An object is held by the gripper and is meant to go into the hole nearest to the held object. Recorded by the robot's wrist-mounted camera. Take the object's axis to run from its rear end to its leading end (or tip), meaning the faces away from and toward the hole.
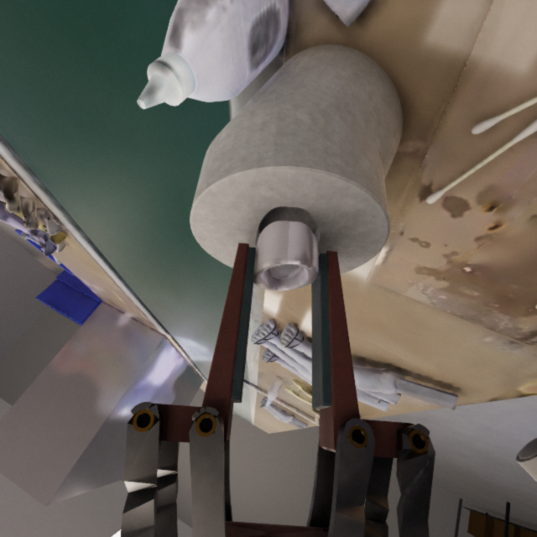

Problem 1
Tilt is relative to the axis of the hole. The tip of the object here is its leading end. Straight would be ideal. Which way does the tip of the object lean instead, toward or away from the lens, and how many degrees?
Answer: Toward the lens, 6°
